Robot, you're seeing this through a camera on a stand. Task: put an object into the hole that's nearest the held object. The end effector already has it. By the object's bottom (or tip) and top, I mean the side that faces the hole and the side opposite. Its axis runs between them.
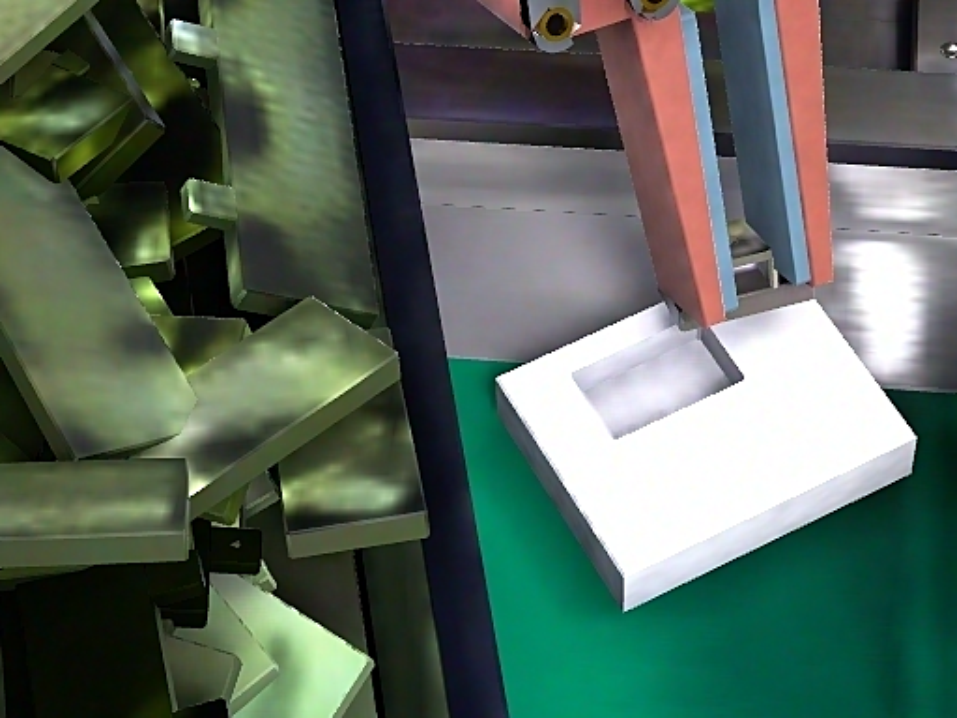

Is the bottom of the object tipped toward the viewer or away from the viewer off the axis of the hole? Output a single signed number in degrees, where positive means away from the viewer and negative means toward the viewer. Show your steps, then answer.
Bottom at [735, 293]
10 mm back along its center line: [732, 250]
If it were straight, that would be at [737, 262]
The difference has a component of 13.3 px away from the viewer
At about 4.29 px/mm, that's 13.3 / 4.29 = 3.1 mm
Its top leans asin(3.1 / 10) = 18° that way, so its bottom points toward the viewer
Answer: -18
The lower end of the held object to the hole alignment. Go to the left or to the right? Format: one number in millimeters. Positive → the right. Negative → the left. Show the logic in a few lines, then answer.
Bottom at [735, 293], hole at [657, 376]
Gap along the axis ≈ 6.7 mm
Pushed straight in, it lands at [734, 314]
Its miss has a component of 74.3 px to the right
Scale that way ≈ 5.27 px/mm
Offset = 74.3 / 5.27 = 14.1 mm
Answer: -14.1
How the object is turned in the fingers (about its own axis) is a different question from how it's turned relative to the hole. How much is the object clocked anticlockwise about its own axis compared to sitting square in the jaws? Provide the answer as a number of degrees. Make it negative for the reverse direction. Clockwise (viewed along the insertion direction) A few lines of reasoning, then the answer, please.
Across its bottom, its midline runs from [668, 310] to [802, 277]
Square in the fingers, that would run from [673, 316] to [798, 271]
So it's rolled about 9° clockwise
Answer: -9
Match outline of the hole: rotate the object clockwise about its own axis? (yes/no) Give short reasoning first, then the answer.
Across its bottom, its midline runs from [668, 310] to [802, 277]
Matched to the hole, that would run from [674, 317] to [796, 269]
So it's rolled about 12° clockwise
Answer: No
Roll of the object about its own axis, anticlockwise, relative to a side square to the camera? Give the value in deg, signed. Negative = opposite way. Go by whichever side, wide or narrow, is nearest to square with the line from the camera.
16
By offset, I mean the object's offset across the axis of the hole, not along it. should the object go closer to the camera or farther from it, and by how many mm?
closer to the camera, 15.2 mm
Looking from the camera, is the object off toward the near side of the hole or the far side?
Far side
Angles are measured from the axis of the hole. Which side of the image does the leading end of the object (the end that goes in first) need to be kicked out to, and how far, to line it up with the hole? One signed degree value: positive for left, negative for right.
6°
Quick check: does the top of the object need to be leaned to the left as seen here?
No.
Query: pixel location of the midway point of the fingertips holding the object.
[742, 269]
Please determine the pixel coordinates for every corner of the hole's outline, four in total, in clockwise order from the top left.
[569, 373], [700, 313], [746, 378], [613, 440]
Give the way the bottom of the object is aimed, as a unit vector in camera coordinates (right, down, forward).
[0.12, 0.79, 0.60]
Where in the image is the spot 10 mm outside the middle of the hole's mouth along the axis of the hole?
[658, 346]
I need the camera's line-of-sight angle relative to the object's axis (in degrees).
54 degrees
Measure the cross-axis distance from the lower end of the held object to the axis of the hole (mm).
20.7 mm
